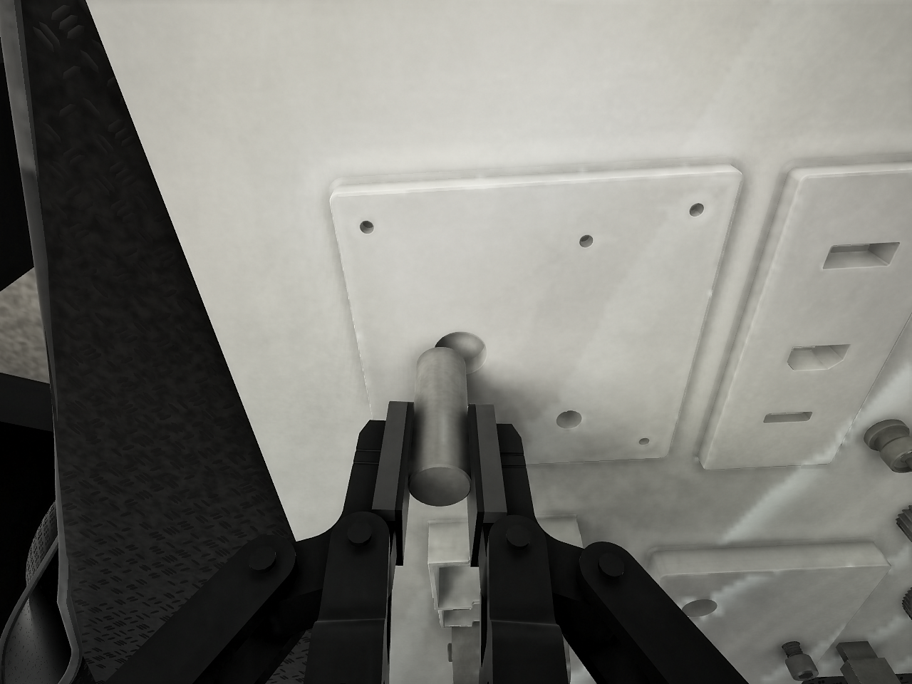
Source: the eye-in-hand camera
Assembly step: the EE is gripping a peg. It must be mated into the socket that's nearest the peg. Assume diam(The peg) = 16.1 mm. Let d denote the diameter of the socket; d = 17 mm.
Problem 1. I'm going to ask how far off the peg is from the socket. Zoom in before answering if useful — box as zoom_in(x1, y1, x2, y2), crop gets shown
zoom_in(330, 310, 550, 530)
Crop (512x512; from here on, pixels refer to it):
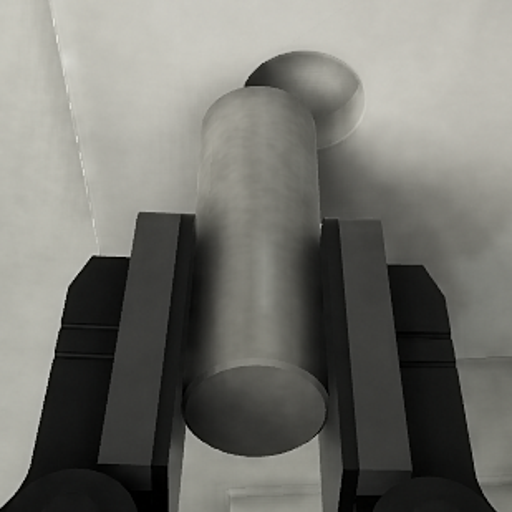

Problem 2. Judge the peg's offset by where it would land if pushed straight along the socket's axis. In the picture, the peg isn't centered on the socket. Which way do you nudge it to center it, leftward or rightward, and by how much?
Rightward, 6.3 mm

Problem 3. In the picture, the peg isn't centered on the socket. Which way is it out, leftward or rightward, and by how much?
Leftward, 6.3 mm

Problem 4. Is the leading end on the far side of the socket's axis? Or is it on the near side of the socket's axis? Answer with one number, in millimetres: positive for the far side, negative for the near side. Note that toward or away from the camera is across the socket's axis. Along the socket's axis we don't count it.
4.0

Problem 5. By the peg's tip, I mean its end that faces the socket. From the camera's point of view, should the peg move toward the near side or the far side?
Toward the near side.
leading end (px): (258, 130)
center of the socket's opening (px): (303, 103)
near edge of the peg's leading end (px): (257, 83)
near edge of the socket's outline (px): (303, 51)
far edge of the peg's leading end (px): (259, 174)
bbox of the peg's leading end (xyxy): [201, 83, 315, 173]
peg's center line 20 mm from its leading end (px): (257, 226)
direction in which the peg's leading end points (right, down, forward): [-0.02, -0.58, 0.82]
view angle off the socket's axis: 37°
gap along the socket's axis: 0.9 mm
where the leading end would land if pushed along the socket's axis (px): (258, 126)
